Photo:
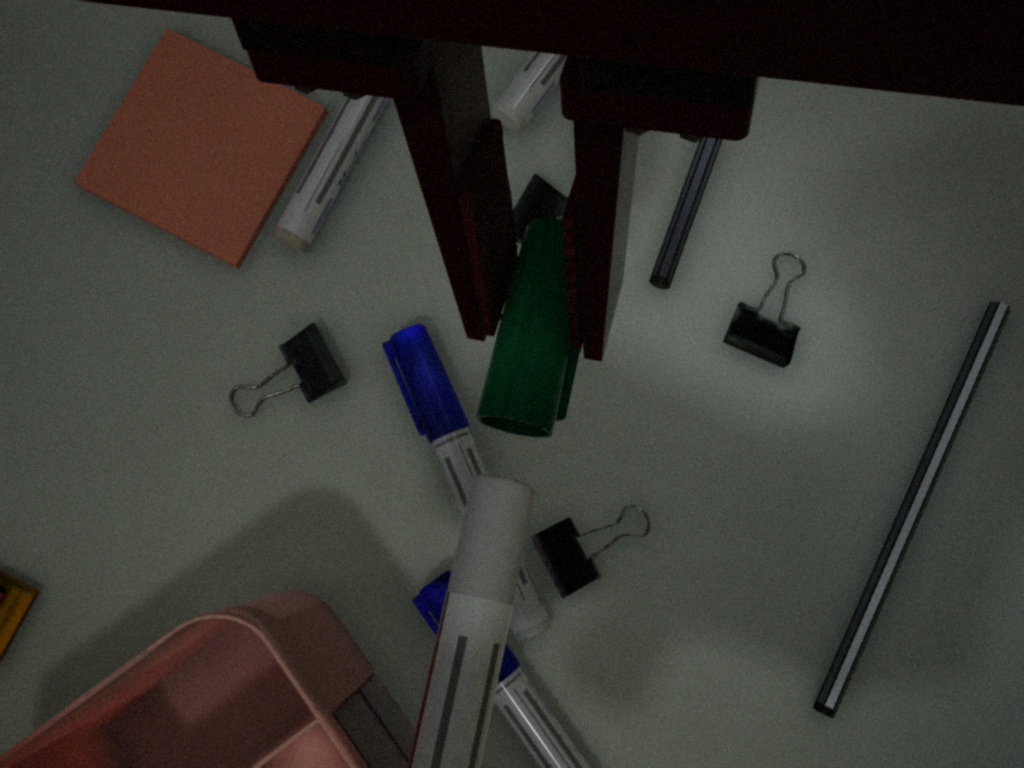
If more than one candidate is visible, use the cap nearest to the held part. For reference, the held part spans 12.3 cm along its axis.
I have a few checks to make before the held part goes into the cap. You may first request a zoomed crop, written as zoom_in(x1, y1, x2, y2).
zoom_in(350, 350, 720, 720)
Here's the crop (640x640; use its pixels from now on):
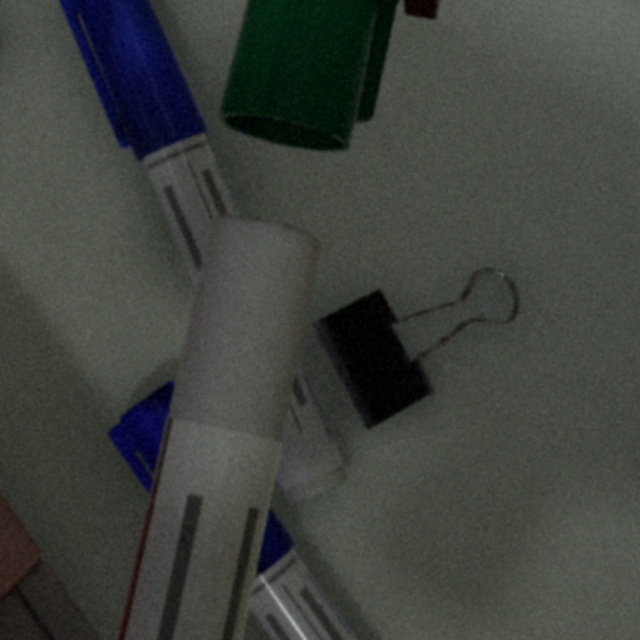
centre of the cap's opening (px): [284, 132]
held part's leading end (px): [267, 227]
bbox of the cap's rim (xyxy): [225, 114, 343, 149]
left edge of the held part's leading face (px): [212, 215]
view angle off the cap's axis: 79°
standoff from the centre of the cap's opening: 11.2 mm
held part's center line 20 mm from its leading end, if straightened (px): [229, 395]
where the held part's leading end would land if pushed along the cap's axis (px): [288, 136]

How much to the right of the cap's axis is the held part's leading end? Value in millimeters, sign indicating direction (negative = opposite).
0.6

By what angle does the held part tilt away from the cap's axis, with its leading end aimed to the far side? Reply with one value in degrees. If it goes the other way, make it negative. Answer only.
0

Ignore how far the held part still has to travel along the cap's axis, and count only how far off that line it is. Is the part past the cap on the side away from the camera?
Yes

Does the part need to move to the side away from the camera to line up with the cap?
No
